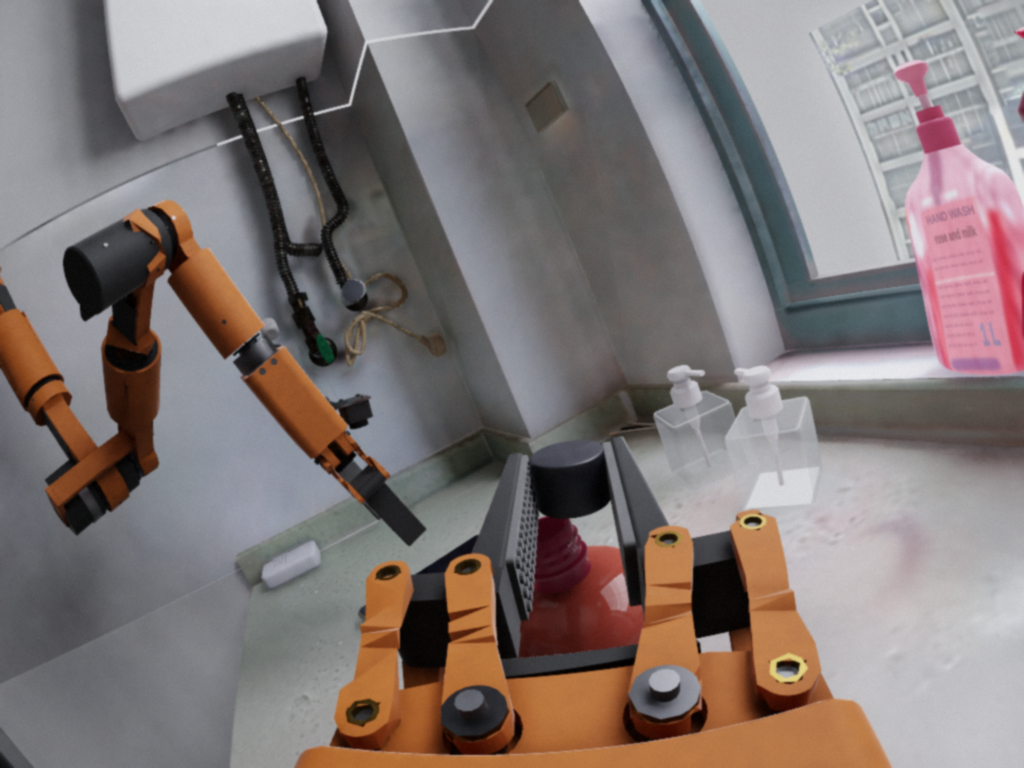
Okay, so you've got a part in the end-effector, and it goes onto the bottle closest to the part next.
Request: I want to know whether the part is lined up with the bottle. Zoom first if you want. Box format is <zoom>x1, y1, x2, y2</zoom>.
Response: <zoom>470, 380, 690, 600</zoom>
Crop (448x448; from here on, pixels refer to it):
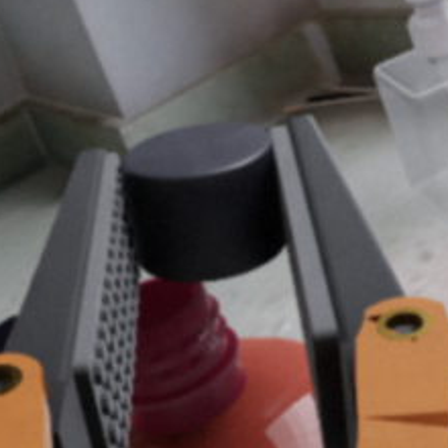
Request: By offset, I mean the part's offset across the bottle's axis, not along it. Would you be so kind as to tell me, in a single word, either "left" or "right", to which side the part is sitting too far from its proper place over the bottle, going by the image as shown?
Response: right
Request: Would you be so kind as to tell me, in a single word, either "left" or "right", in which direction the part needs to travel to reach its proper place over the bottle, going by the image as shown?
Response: left
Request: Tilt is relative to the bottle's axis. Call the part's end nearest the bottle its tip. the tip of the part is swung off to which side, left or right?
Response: left
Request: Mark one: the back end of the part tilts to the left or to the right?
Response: right
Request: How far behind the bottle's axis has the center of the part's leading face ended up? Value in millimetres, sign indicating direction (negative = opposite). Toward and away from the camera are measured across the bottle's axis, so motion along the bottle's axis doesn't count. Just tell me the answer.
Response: -8.3
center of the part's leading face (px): (212, 248)
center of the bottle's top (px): (146, 305)
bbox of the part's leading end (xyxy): [137, 216, 288, 283]
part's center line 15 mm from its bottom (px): (199, 167)
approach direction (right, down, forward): [0.38, 0.91, 0.16]
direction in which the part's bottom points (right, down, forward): [0.19, 0.97, 0.18]
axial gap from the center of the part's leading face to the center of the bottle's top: 9.1 mm
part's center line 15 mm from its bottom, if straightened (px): (181, 172)
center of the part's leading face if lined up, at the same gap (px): (128, 263)
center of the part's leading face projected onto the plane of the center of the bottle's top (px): (230, 291)
